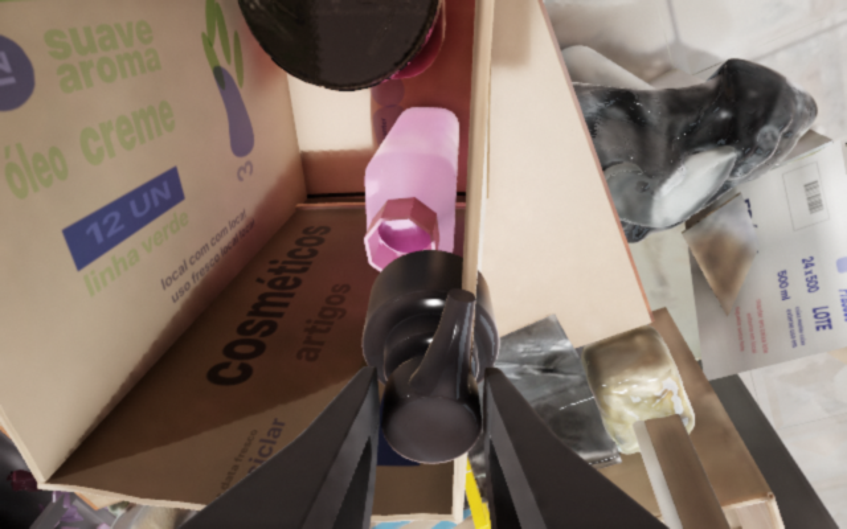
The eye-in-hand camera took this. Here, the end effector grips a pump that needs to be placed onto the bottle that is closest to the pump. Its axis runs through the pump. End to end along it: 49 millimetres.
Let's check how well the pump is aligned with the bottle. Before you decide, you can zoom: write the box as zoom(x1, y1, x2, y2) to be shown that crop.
zoom(250, 60, 700, 510)
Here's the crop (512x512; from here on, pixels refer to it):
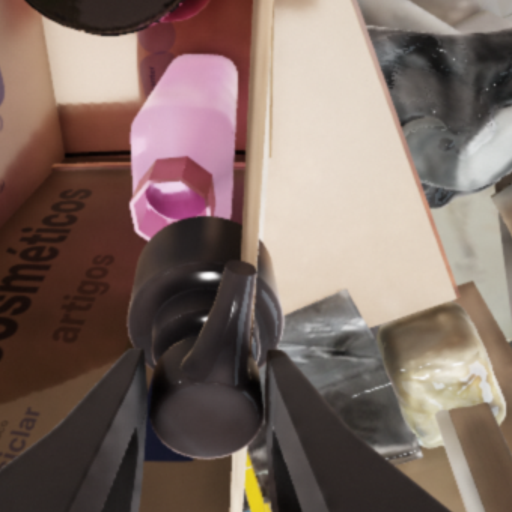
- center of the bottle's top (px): (170, 215)
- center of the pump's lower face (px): (204, 277)
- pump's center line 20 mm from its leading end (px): (205, 324)
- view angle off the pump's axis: 32 deg
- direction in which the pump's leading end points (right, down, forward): [0.00, -0.47, 0.88]
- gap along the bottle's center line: 54.1 mm
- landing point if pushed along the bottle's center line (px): (217, 188)
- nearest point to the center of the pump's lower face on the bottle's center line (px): (145, 308)
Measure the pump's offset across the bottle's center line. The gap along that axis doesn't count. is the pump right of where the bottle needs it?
yes
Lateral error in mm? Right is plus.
13.6 mm
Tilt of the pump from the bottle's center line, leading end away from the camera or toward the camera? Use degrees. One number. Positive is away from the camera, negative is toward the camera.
+2
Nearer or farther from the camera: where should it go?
farther
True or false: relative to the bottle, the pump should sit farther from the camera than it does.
True
